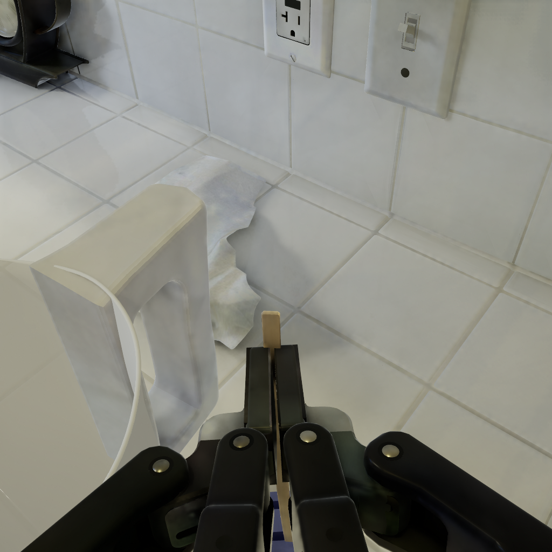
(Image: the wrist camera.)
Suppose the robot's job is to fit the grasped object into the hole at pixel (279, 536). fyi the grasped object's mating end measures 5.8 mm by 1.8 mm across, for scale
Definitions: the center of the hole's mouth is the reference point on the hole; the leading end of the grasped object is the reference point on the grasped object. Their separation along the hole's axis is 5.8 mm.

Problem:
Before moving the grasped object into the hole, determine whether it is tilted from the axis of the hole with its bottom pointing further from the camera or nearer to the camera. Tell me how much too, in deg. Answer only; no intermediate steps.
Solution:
Further, 1°
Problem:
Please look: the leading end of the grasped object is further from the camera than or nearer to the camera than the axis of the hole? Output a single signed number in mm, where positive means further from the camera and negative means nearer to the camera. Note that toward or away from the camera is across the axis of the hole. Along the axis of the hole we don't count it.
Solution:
-4.7
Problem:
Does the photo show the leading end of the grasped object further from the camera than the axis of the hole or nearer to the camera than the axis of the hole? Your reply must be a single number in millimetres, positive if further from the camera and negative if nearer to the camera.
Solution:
-4.7
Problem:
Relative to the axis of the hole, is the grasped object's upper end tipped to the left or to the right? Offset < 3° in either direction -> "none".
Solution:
none
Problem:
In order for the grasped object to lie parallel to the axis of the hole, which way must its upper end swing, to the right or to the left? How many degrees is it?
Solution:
Right, 1°
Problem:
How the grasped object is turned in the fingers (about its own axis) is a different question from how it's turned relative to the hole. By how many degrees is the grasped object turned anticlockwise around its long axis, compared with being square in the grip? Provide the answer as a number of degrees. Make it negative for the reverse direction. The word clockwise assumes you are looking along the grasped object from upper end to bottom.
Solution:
-7
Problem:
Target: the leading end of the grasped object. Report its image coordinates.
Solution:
[289, 540]
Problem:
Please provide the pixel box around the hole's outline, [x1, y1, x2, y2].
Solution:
[271, 531, 287, 540]
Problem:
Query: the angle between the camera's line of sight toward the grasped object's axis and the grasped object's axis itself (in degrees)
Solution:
19°
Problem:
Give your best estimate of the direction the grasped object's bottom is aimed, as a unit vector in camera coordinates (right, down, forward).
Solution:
[0.05, 0.69, 0.72]
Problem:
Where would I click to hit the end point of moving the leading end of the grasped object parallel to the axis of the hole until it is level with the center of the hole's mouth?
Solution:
[290, 544]
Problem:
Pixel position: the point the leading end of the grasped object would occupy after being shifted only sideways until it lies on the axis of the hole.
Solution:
[279, 531]
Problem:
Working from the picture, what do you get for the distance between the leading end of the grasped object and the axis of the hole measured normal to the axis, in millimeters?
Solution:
7.0 mm
